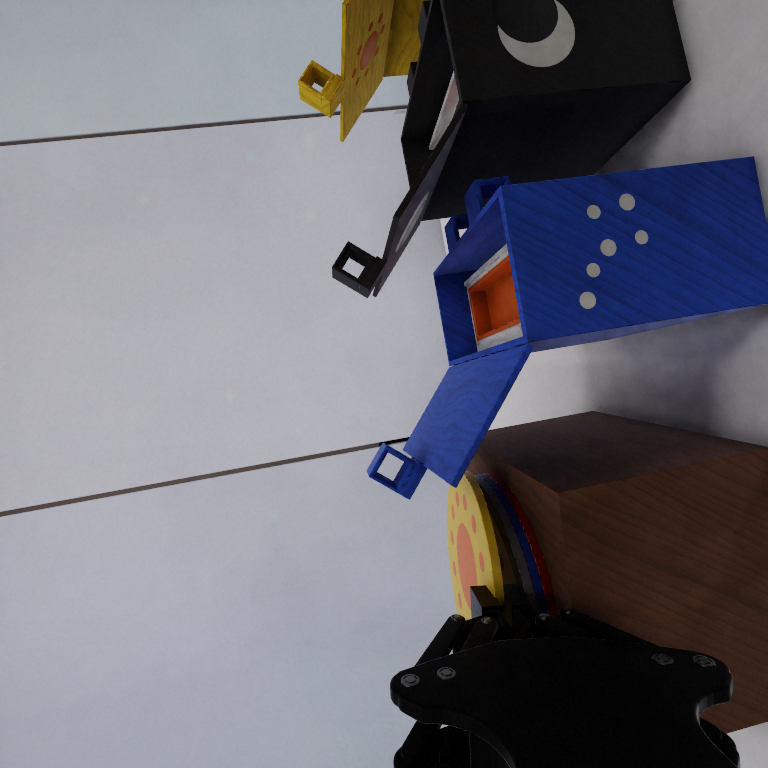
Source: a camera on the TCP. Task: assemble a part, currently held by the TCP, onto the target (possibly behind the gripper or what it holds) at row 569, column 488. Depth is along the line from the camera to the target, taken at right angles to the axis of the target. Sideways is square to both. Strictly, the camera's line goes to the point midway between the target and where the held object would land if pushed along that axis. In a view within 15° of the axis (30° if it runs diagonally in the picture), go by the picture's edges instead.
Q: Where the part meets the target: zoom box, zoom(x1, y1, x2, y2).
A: zoom(240, 318, 690, 768)
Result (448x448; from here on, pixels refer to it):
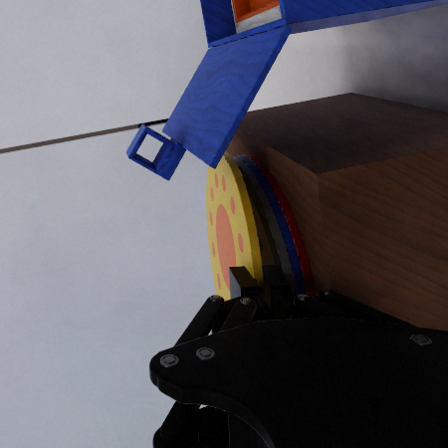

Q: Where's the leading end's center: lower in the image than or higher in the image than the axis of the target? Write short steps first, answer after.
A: Leading end at (233, 245), target at (247, 250)
Gap along the axis ≈ 7.5 mm
Pushed straight on, it lands at (247, 242)
Its miss has a component of 7.3 px up in the image
Scale that way ≈ 2.2 px/mm
Offset = 7.3 / 2.2 = 3.3 mm
=> higher

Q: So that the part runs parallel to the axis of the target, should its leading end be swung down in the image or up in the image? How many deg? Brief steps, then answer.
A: Leading end at (233, 245)
10 mm back along its center line: (213, 247)
If it were straight, that would be at (213, 250)
The difference has a component of 3.0 px up in the image
At about 2.22 px/mm, that's 3.0 / 2.22 = 1.4 mm
Its tail end leans asin(1.4 / 10) = 8° that way, so its leading end points down in the image
=> 8 degrees up

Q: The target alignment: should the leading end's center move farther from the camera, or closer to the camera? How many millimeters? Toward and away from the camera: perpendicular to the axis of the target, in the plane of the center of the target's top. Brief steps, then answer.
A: Leading end at (233, 245), target at (247, 250)
Gap along the axis ≈ 7.5 mm
Pushed straight on, it lands at (247, 242)
Its miss has a component of 2.3 px closer to the camera
Scale that way ≈ 0.52 px/mm
Offset = 2.3 / 0.52 = 4.4 mm
=> 4.4 mm farther

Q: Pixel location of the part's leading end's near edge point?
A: (258, 239)

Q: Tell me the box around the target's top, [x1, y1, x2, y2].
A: [217, 158, 291, 358]

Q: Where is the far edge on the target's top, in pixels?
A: (227, 254)

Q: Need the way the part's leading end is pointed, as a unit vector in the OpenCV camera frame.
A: [1.00, -0.04, 0.06]

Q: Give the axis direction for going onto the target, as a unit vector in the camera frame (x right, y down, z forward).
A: [0.98, -0.16, 0.12]
